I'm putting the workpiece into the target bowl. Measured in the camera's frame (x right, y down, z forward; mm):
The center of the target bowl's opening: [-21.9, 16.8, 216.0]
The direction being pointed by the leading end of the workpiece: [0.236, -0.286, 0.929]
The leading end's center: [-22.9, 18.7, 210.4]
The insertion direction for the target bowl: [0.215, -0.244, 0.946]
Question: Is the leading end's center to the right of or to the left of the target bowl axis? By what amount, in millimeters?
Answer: 0.4 mm right
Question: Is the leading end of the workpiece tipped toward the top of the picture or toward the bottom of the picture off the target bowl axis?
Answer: up
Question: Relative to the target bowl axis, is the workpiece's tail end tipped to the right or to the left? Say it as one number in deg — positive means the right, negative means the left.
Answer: -1
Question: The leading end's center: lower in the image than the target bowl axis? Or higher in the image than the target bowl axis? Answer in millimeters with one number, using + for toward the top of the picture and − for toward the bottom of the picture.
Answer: -0.4
